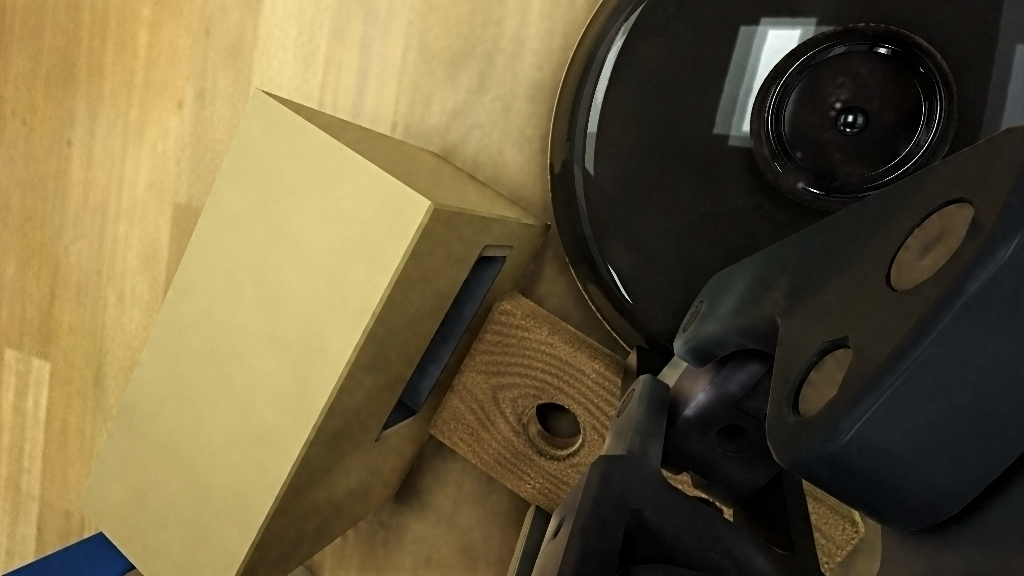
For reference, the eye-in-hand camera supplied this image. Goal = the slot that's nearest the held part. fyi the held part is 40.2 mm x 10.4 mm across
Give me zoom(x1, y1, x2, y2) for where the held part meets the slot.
zoom(310, 140, 710, 540)
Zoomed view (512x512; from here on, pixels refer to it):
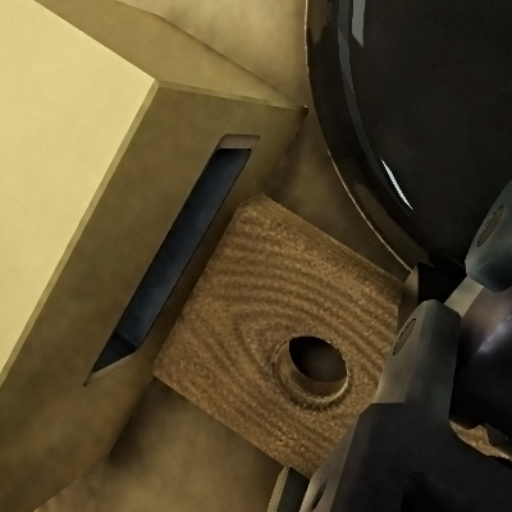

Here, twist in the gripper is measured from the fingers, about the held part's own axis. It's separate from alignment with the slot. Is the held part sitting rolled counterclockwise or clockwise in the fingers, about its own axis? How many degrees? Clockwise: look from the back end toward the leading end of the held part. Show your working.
Across its leading end, its midline runs from (158, 362) to (249, 195)
Square in the fingers, that would run from (154, 365) to (251, 193)
So it's rolled about 5° counterclockwise
=> Counterclockwise, 5°

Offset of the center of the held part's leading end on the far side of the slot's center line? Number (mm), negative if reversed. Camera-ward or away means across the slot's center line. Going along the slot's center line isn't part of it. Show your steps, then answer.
Leading end at (201, 282), slot at (173, 259)
Gap along the axis ≈ 3.8 mm
Pushed straight in, it lands at (186, 271)
Its miss has a component of 17.5 px to the far side
Scale that way ≈ 1.56 px/mm
Offset = 17.5 / 1.56 = 11.2 mm
=> 11.2

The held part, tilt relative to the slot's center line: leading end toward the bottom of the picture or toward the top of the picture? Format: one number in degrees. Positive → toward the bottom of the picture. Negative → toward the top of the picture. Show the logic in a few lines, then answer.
Leading end at (201, 282)
30 mm back along its center line: (336, 371)
If it were straight, that would be at (332, 377)
The difference has a component of 7.6 px toward the top of the picture
At about 5.56 px/mm, that's 7.6 / 5.56 = 1.4 mm
Its back end leans asin(1.4 / 30) = 3° that way, so its leading end points toward the bottom of the picture
=> 3

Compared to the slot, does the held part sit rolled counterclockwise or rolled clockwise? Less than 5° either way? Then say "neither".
Counterclockwise

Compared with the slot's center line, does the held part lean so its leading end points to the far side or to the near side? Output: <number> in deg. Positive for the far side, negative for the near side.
-5

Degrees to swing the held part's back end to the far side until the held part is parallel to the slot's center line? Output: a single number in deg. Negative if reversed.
-5
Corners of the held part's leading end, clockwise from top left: (239, 201), (257, 189), (169, 351), (146, 373)
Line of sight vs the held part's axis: 81°
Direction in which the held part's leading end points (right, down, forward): [-0.84, -0.52, 0.17]
